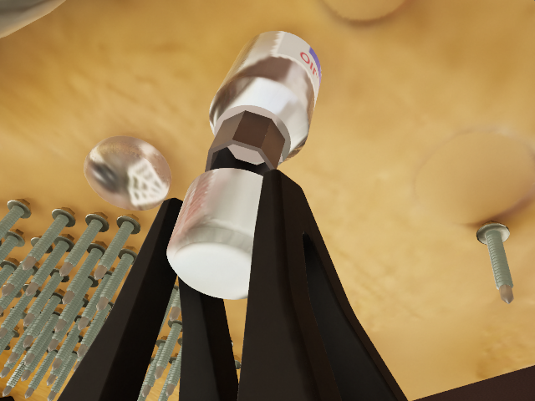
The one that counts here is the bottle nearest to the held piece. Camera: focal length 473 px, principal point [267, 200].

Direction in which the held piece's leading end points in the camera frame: [0.16, -0.72, 0.68]
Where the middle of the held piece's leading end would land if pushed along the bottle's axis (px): [255, 161]
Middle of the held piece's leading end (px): [238, 206]
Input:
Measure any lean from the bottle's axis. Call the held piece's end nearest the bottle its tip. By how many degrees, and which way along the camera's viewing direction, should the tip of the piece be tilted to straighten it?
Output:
5° away from the camera
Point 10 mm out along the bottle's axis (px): [231, 192]
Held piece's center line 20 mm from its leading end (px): [220, 270]
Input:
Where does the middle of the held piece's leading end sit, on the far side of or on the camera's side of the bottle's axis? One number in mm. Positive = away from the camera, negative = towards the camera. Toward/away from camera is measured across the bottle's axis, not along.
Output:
-5.7
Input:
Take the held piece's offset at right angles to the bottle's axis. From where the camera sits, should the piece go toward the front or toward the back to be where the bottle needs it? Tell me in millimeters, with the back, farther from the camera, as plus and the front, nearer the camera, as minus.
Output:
+5.7 mm
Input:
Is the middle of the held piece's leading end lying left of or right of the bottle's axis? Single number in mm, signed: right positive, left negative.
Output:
+3.2
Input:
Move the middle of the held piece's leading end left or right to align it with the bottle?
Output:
Left
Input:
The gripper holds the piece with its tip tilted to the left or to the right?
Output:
The tip is tilted to the left.
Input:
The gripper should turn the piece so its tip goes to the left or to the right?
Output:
So the tip goes to the right.
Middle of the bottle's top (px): [239, 171]
